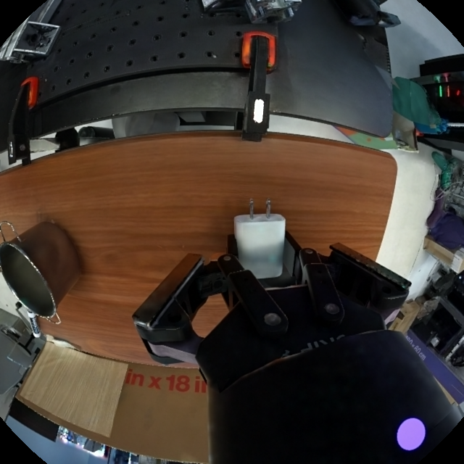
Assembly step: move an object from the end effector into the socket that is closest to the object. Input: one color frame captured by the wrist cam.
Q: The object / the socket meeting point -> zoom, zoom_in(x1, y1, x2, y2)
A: zoom_in(160, 130, 360, 330)
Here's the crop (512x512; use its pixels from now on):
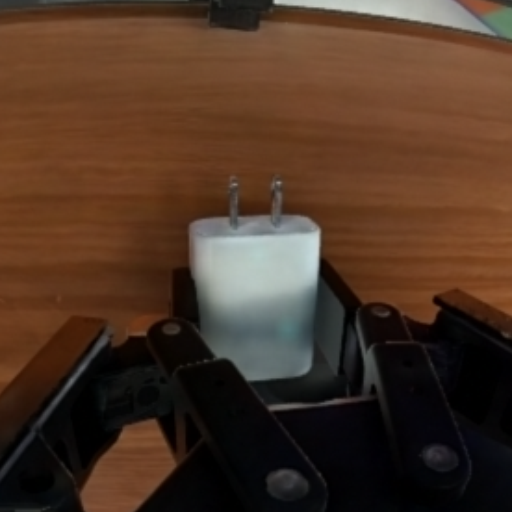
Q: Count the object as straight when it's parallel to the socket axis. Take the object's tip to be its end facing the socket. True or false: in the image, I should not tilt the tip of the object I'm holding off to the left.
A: False
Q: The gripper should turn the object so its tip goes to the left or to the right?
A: So the tip goes to the left.
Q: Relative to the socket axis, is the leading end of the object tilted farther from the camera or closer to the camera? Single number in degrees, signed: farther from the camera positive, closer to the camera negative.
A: -1.6
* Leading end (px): [252, 363]
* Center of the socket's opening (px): [321, 382]
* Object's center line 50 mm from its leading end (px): [253, 216]
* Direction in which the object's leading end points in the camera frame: [0.04, 0.94, 0.33]
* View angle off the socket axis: 56.6 degrees
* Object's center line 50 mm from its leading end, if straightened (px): [277, 220]
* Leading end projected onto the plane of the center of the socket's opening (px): [250, 373]
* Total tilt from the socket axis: 8.6 degrees
